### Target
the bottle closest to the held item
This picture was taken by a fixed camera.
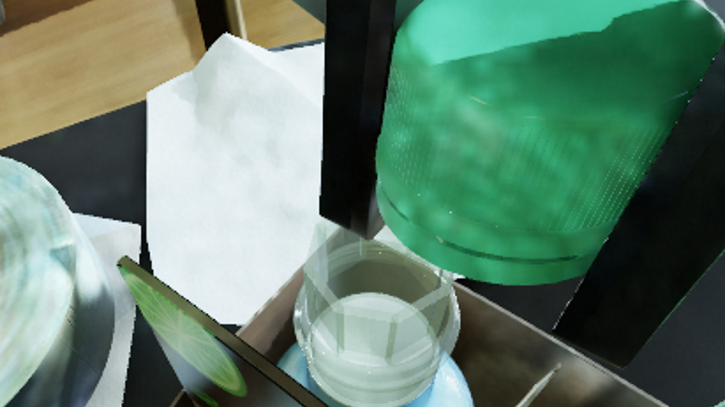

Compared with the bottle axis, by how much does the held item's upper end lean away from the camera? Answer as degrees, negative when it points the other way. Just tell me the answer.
10
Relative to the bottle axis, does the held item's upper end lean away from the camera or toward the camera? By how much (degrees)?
away, 10°
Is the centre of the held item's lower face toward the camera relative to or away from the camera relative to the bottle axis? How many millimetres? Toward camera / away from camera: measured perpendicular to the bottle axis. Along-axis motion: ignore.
toward, 0.4 mm
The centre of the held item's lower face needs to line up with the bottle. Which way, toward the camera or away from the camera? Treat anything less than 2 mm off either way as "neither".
neither
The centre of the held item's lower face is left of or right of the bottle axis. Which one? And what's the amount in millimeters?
right, 11.6 mm
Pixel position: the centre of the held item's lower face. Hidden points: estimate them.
(497, 196)
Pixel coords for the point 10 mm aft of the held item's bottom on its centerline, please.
(526, 114)
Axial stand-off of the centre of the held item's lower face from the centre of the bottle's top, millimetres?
16.0 mm
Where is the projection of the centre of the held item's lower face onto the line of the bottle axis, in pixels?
(387, 179)
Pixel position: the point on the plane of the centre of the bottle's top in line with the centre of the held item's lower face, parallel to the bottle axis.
(469, 273)
